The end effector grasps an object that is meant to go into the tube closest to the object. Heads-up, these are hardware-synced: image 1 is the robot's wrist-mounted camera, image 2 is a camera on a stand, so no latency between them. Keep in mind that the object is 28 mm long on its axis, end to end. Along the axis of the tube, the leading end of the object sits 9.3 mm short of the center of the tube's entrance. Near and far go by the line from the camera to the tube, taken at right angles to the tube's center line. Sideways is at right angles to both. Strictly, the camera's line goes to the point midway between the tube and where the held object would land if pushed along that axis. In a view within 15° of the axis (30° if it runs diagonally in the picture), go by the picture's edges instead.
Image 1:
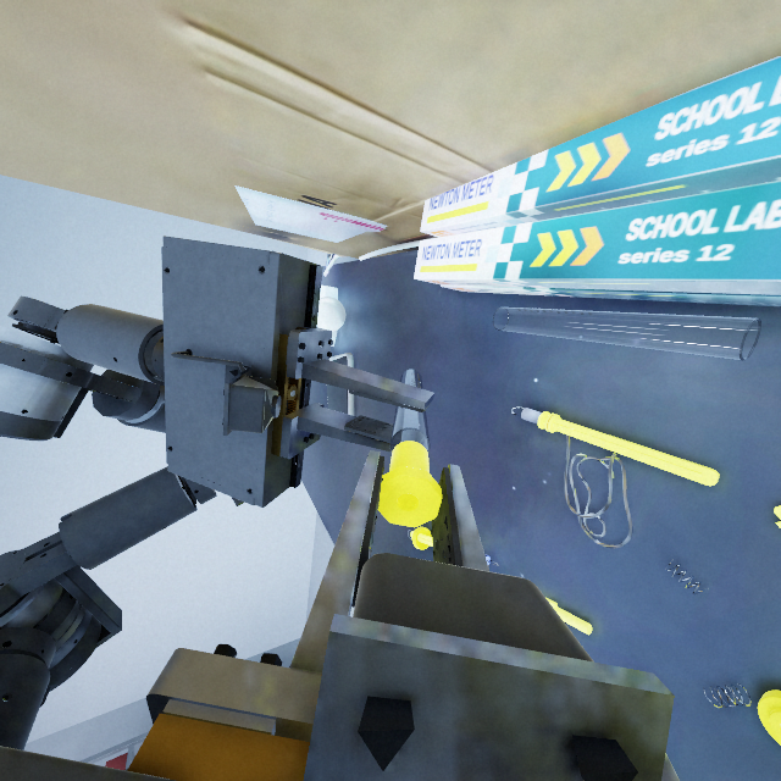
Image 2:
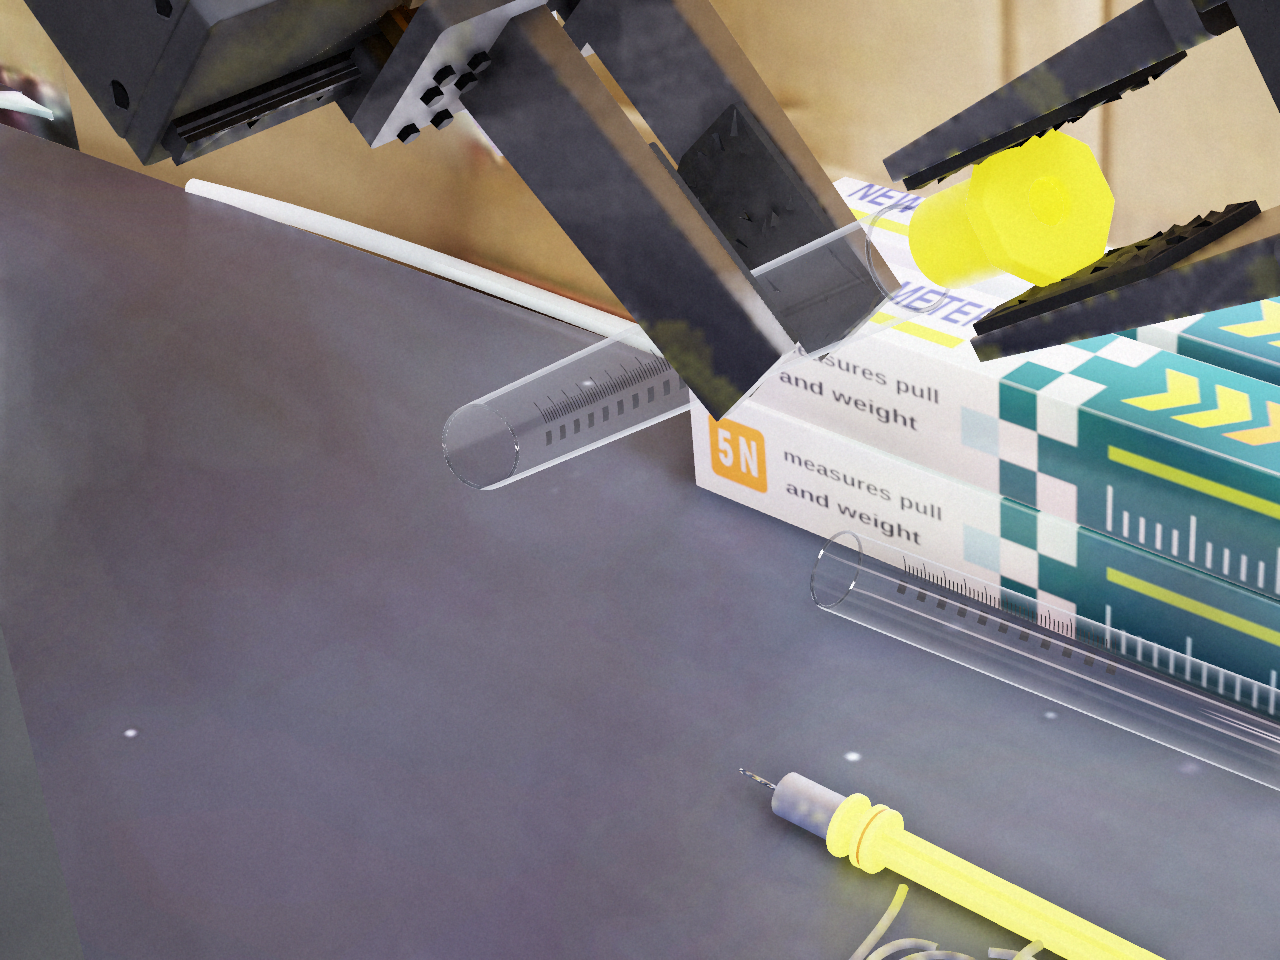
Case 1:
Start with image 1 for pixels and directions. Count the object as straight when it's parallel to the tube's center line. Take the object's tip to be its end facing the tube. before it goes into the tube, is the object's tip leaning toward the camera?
yes

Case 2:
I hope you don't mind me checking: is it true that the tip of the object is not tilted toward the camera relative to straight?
No
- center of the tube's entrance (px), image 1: x=410, y=446
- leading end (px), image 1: x=410, y=455
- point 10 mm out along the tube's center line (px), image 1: x=409, y=456
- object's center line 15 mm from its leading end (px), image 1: x=408, y=478
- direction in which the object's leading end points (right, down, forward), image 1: [0.08, -0.40, 0.91]
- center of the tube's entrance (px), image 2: x=911, y=257
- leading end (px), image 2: x=948, y=241
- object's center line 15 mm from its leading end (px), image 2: x=1000, y=220
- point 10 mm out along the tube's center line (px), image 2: x=950, y=240
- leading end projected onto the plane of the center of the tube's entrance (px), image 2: x=911, y=257
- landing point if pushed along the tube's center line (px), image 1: x=410, y=446

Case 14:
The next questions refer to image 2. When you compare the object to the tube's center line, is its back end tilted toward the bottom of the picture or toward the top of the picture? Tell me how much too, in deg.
1° down

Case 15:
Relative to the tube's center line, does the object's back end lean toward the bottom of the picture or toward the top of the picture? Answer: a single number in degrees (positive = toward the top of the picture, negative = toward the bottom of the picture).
-1
